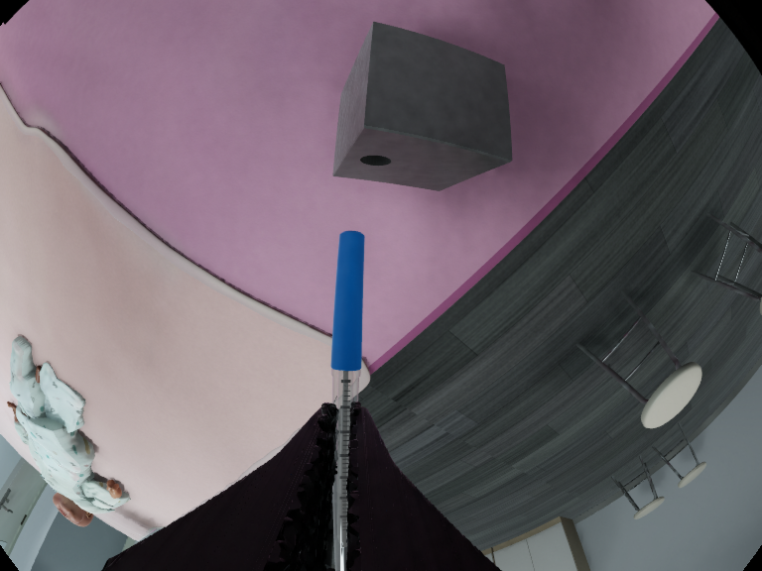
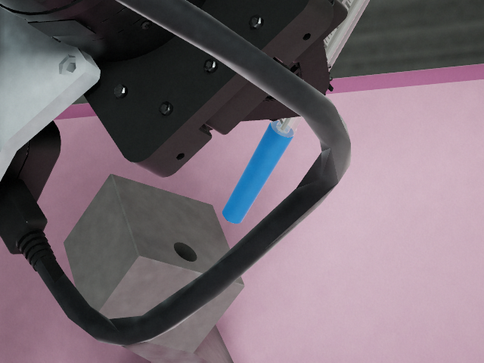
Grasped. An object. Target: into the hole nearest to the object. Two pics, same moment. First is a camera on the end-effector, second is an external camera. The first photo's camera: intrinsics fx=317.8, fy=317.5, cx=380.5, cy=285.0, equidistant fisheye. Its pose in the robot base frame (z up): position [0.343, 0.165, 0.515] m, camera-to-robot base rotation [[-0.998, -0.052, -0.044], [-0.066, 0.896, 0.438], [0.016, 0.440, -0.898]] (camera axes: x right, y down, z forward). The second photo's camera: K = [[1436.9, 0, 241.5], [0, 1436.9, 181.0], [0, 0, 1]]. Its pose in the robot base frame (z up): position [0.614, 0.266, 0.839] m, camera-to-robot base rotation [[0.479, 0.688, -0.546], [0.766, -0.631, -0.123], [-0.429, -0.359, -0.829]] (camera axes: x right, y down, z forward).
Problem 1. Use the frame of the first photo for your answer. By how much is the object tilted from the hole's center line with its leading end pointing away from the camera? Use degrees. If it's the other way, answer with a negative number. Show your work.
Leading end at (352, 233)
50 mm back along its center line: (345, 397)
If it were straight, that would be at (345, 390)
The difference has a component of 9.2 px closer to the camera
At about 1.2 px/mm, that's 9.2 / 1.2 = 7.7 mm
Its back end leans asin(7.7 / 50) = 9° that way, so its leading end points farther from the camera
So: 9
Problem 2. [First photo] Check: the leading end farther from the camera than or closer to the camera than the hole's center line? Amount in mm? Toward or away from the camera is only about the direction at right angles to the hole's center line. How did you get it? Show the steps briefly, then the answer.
The first photo: leading end at (352, 233), hole at (375, 160)
The second photo: leading end at (231, 217), hole at (185, 251)
Let g be the gap along the axis, d the offset away from the first photo's camera, and s the offset to the right in the first photo
s ≈ -5.8 mm
In the first photo it looks 22.5 mm out along the axis: 0.94 g + 0.34 d + 0.01 s = 22.5
In the second photo it looks 5.7 mm across the axis (right is positive): 0.63 d - 0.78 s = 5.7
Solving: g = 23.3 mm, d = 1.9 mm
So: farther, 1.9 mm
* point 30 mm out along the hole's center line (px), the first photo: (370, 255)
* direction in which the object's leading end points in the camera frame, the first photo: [0.04, -0.99, 0.10]
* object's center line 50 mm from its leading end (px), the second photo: (294, 108)
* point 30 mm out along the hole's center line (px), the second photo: (230, 191)
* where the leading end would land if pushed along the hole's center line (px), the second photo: (196, 263)
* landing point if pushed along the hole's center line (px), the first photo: (357, 161)
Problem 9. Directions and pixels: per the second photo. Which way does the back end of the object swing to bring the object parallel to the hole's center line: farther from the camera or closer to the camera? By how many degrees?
farther, 7°
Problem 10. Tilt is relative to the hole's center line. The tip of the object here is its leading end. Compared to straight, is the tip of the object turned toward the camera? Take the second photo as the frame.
No
